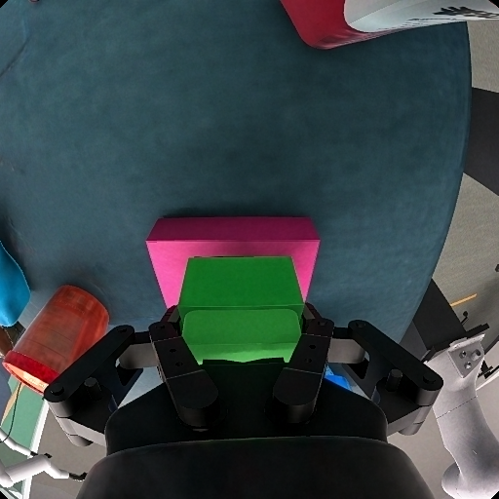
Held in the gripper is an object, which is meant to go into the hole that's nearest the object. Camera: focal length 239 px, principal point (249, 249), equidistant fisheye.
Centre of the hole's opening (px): (240, 288)
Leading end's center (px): (240, 292)
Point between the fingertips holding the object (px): (240, 312)
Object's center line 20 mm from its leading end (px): (241, 316)
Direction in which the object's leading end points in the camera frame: [-0.04, -0.61, 0.79]
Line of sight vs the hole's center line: 47°
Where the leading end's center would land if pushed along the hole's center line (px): (240, 268)
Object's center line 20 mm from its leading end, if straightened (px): (240, 316)

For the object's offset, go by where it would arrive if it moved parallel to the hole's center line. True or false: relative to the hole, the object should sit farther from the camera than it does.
True
